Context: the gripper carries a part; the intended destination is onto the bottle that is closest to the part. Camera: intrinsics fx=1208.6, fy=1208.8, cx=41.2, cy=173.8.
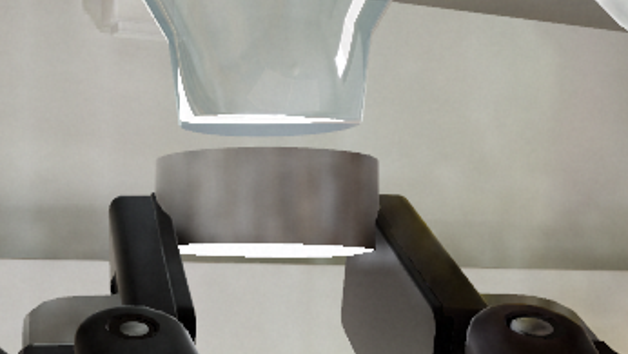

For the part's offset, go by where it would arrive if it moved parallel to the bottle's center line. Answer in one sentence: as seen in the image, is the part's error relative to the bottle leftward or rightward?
Its error is leftward.
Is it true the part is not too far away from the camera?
Yes
